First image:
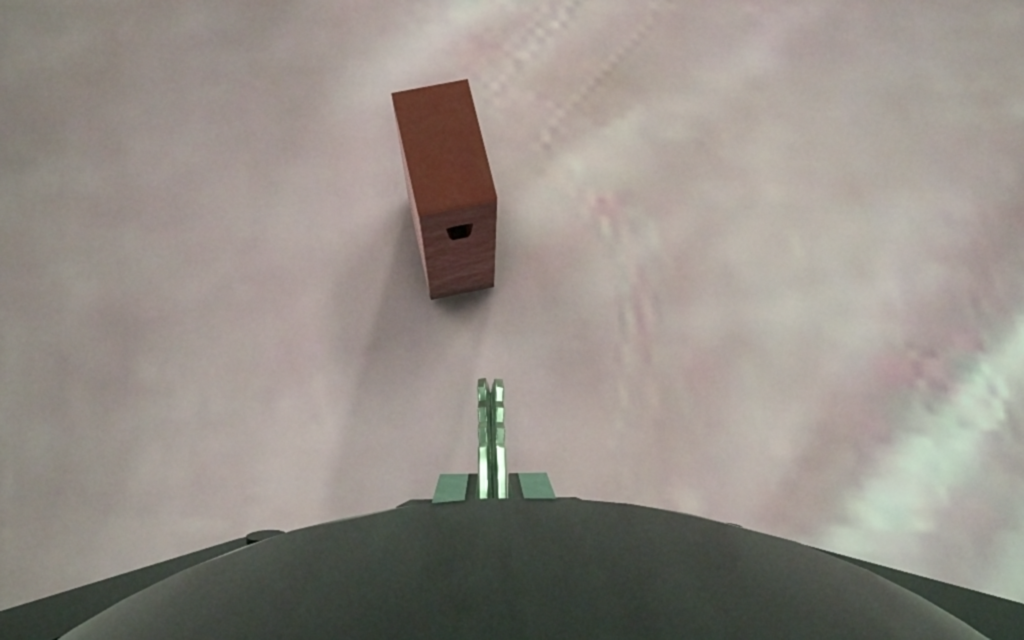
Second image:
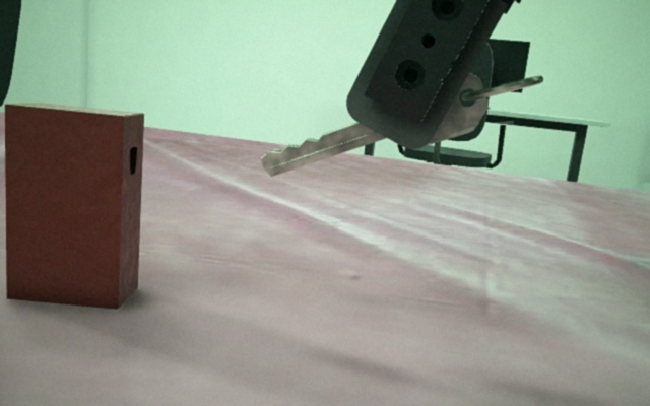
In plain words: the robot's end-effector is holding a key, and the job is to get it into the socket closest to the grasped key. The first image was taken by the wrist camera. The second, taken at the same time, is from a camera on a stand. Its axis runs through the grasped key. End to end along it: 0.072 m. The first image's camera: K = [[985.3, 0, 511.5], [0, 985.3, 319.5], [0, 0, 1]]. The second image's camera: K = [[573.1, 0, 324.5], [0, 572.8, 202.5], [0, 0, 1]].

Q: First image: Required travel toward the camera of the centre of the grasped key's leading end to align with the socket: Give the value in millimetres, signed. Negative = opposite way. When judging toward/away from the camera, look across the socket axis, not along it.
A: -2
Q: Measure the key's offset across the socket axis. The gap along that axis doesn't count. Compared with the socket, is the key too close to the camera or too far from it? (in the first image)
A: Too close
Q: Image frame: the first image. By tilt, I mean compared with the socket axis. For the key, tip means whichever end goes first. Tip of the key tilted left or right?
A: Right
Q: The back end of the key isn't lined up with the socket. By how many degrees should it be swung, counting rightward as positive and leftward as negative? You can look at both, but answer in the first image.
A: +9°
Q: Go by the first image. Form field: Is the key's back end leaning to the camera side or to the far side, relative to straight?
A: The back end leans 26° to the camera side.
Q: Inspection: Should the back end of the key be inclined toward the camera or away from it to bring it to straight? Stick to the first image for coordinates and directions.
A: The back end should be inclined 26° away from the camera.
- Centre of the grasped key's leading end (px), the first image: (490, 384)
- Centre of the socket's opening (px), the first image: (460, 232)
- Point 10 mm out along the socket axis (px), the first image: (469, 274)
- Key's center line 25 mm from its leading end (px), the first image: (492, 488)
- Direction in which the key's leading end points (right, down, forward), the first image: [-0.03, -0.72, 0.69]
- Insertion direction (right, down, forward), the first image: [-0.23, -0.93, 0.30]
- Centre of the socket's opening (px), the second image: (133, 160)
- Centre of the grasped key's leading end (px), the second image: (265, 166)
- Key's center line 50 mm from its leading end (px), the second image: (451, 103)
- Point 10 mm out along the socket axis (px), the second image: (171, 164)
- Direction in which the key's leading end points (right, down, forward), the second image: [-0.92, 0.29, 0.25]
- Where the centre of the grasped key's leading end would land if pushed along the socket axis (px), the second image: (132, 153)
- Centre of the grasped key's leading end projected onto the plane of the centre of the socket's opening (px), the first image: (454, 229)
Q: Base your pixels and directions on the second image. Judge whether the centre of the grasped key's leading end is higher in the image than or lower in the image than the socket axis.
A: Higher
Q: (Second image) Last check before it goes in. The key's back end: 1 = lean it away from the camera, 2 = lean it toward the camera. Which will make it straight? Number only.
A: 1
